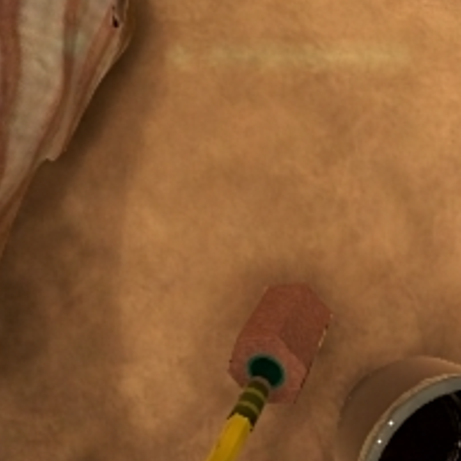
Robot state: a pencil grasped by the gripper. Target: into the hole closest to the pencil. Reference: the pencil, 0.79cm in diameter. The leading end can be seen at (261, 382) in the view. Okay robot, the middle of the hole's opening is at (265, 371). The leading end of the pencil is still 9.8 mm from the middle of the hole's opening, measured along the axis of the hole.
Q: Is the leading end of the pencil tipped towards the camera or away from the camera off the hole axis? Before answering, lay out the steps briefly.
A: If it were straight, the pencil would be seen about 39° from end-on
It's seen about 47° from end-on
Its back end leans 47 - 39 = 8° away from the camera, so its leading end points towards the camera
Answer: Towards
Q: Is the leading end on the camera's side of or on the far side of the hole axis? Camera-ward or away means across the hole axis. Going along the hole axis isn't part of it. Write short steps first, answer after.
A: Leading end at (261, 382), hole at (265, 371)
Gap along the axis ≈ 9.8 mm
Pushed straight in, it lands at (270, 365)
Its miss has a component of 8.1 px towards the camera
Scale that way ≈ 2.51 px/mm
Offset = 8.1 / 2.51 = 3.2 mm
Answer: Camera's side
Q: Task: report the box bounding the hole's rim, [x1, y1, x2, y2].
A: [250, 357, 281, 385]
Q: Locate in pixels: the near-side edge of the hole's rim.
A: (272, 360)
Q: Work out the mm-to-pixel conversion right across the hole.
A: 3.2
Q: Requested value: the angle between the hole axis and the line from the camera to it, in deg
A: 38
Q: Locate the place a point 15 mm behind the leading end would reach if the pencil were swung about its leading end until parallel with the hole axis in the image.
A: (245, 411)
